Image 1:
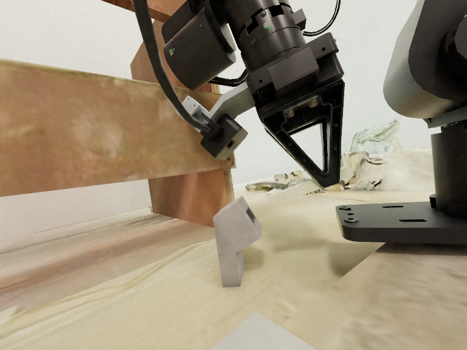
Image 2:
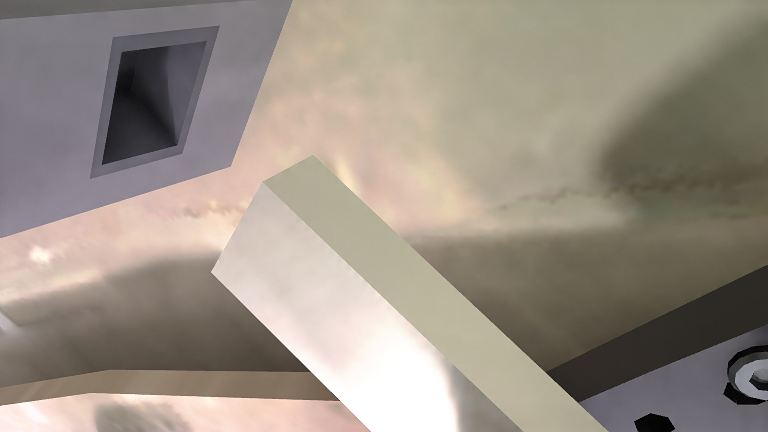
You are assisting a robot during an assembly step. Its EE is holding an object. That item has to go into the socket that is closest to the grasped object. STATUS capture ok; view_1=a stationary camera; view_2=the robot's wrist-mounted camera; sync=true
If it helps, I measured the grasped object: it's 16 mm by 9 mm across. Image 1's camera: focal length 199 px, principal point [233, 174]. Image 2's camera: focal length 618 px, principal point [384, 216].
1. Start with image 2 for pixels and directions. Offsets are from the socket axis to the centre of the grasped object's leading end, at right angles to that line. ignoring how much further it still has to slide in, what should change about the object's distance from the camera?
make it farther

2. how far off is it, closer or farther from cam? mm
closer, 3.7 mm

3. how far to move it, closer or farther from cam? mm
farther, 3.7 mm

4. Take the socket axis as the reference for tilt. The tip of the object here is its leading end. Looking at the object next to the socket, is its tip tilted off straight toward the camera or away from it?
Its tip is tilted off toward the camera.

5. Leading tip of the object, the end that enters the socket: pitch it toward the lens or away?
Away

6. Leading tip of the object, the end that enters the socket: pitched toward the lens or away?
Toward the lens

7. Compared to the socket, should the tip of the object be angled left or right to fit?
Right.
